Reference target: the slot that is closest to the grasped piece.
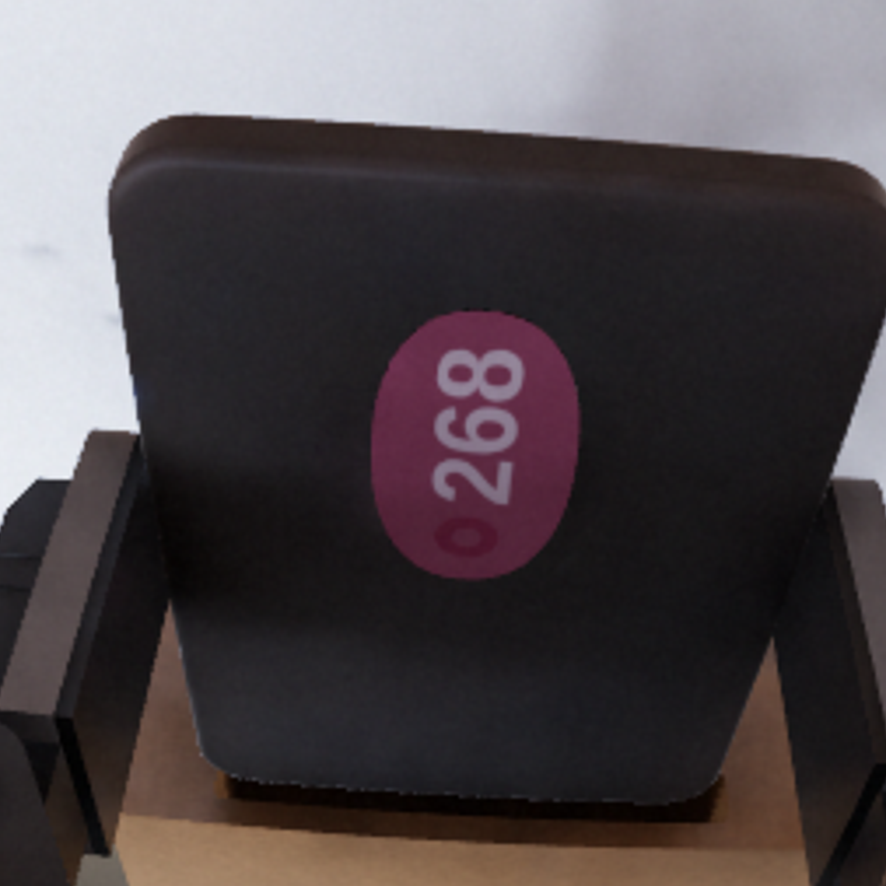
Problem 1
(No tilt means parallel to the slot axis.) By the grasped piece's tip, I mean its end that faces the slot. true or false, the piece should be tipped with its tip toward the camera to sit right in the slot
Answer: true
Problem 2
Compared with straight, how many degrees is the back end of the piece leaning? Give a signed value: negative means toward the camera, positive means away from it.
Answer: -3.4°
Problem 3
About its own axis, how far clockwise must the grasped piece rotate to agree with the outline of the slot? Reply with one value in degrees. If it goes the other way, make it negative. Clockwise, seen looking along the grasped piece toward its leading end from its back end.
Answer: 0.2
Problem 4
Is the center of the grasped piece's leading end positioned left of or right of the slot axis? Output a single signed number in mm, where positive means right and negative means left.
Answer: -2
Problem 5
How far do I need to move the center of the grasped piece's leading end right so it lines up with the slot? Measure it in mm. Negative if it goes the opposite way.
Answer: 2
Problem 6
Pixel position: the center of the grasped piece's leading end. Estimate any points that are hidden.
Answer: (459, 777)
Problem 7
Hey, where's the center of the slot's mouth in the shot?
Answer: (472, 789)
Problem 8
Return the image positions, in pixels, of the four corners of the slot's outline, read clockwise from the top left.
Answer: (221, 745), (724, 771), (729, 823), (212, 797)
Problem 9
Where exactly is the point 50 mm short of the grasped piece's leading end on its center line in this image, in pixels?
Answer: (479, 538)
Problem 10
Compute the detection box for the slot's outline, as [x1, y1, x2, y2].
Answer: [212, 745, 729, 823]
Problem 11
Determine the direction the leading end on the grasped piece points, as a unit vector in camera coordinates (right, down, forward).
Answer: [-0.08, 0.74, 0.67]
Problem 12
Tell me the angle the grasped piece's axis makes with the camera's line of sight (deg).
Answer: 28.9 degrees
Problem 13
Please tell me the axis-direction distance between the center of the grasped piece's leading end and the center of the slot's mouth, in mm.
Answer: 2 mm
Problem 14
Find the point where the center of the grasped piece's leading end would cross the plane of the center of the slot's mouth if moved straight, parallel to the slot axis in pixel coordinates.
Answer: (458, 785)
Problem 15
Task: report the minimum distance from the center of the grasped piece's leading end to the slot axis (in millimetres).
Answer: 2 mm
